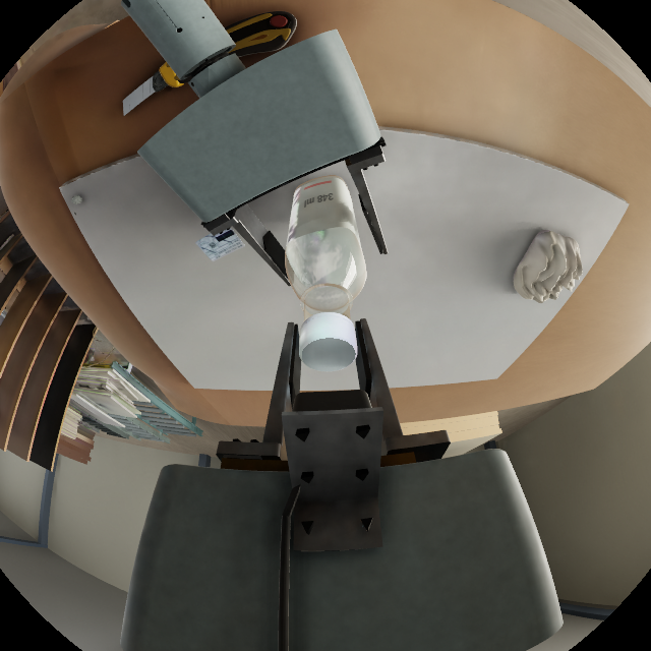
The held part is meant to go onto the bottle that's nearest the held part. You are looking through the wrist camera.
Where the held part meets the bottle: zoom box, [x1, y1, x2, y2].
[270, 270, 380, 380]
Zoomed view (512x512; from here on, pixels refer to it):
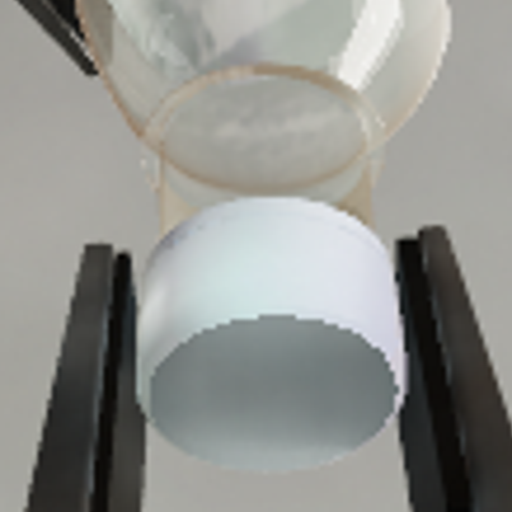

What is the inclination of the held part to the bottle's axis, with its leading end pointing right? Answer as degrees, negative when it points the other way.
-1

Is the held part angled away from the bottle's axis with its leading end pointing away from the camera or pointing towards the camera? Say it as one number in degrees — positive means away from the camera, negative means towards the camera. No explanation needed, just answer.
+8
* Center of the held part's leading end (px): (267, 290)
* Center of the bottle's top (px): (266, 254)
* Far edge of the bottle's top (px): (268, 316)
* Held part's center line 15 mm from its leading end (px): (271, 368)
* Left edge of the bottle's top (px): (157, 257)
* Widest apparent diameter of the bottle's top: 218 px
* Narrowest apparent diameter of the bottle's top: 131 px
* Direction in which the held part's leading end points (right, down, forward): [-0.03, -0.71, 0.70]
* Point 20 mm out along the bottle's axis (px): (270, 367)
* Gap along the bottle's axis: 6.7 mm
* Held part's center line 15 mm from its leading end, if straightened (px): (270, 376)
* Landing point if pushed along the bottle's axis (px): (266, 253)
